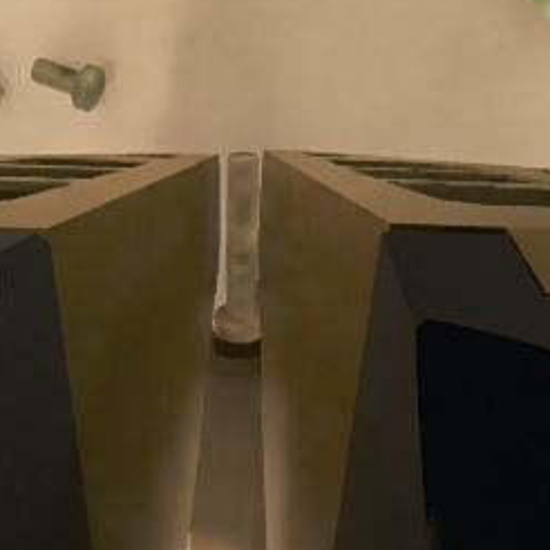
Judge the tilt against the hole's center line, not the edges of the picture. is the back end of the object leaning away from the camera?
no
